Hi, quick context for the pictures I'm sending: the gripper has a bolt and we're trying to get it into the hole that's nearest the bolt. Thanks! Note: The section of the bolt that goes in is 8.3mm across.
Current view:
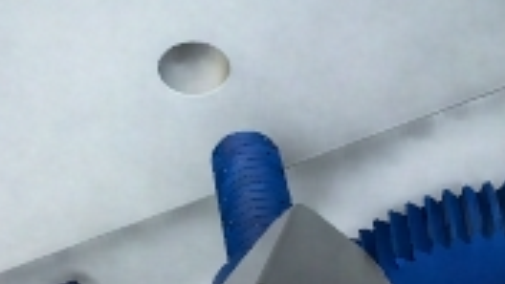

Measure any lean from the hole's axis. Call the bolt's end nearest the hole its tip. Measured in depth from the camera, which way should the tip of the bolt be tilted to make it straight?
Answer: Toward the camera
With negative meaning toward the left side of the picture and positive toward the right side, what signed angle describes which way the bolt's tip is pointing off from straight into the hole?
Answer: -6°
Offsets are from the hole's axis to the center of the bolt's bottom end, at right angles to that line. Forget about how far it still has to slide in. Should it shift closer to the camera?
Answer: Yes
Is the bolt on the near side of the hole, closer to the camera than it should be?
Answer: No
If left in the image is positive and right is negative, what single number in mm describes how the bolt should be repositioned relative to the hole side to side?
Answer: +6.3 mm
